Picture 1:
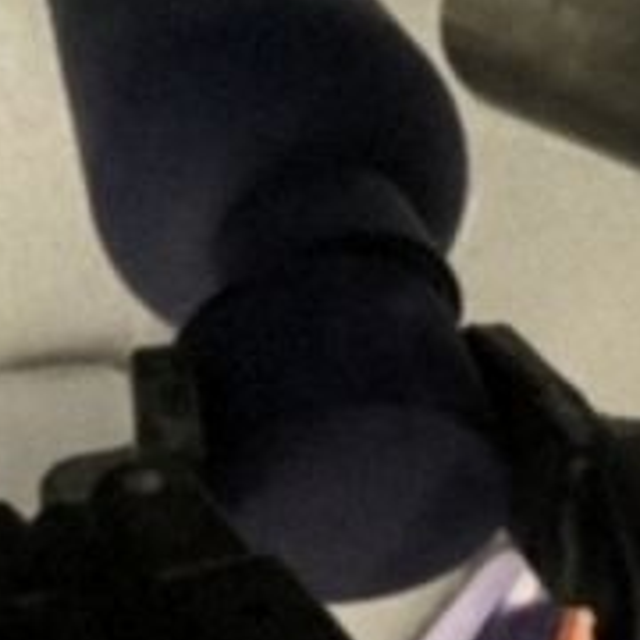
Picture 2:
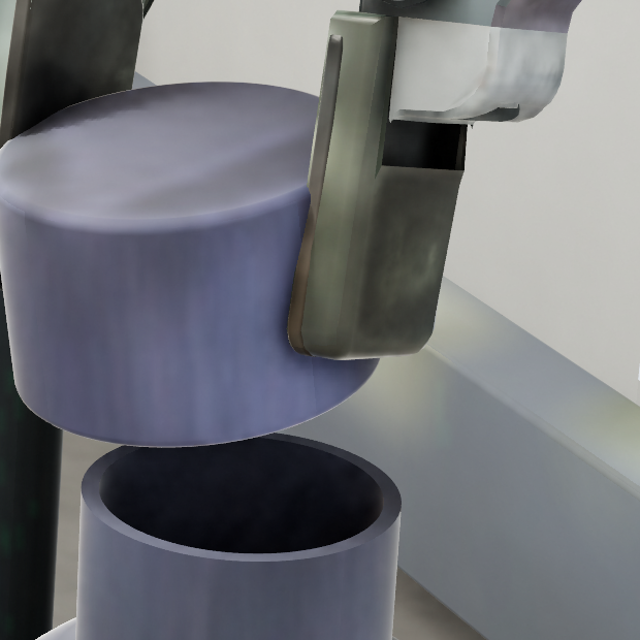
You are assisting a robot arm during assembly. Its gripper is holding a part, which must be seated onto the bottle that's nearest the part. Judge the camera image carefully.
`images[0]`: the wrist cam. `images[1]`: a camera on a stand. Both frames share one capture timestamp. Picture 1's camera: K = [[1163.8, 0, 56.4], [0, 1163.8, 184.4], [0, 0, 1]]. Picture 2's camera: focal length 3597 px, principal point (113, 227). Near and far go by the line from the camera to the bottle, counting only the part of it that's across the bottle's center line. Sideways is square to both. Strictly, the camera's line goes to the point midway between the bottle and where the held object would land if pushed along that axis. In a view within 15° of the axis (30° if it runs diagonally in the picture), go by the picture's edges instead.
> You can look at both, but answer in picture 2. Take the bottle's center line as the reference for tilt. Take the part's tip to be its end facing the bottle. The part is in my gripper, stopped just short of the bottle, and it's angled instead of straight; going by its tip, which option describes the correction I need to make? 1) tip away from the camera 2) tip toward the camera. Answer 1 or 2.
2

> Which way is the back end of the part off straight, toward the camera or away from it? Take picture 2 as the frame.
Toward the camera, by 4°.

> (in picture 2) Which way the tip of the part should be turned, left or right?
It should be turned to the left.

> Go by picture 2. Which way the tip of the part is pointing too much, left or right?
It points too much to the right.

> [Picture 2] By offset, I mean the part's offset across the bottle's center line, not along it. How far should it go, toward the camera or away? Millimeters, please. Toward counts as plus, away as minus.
+8.6 mm

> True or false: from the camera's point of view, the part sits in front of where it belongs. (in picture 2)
False

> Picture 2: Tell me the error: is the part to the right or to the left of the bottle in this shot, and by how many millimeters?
To the left, 5.6 millimeters

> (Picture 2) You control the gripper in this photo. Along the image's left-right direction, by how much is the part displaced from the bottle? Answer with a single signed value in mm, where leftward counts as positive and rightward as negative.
+5.6 mm

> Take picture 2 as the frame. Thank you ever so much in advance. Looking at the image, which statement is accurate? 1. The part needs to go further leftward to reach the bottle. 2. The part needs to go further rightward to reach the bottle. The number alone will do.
2
